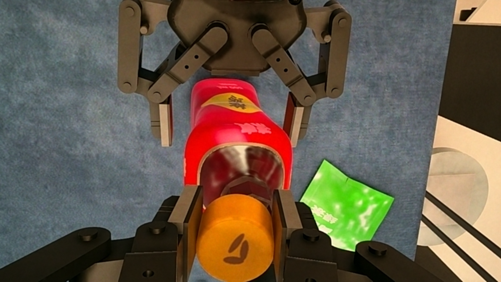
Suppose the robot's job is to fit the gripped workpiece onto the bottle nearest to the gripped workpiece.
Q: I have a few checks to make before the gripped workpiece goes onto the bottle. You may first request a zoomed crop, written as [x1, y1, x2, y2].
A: [160, 112, 330, 282]
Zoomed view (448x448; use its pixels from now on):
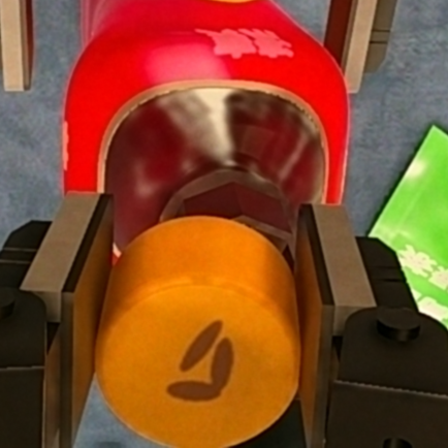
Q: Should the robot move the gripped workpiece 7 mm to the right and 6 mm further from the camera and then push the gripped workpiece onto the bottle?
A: No. Tilt the gripped workpiece's rear end 7° to the right, pivoting on its leading end. Then make that move, and push it straight on.
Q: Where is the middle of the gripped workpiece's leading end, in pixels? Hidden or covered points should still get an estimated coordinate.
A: [201, 300]
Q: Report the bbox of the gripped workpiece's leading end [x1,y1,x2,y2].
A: [106, 215, 296, 380]
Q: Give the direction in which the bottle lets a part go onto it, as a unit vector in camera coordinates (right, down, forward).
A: [-0.12, -0.31, 0.94]
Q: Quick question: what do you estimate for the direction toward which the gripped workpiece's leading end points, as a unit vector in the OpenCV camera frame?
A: [-0.01, -0.34, 0.94]
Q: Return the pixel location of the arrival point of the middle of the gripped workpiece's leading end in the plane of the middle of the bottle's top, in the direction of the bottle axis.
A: [194, 261]
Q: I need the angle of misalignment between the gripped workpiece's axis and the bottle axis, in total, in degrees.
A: 7
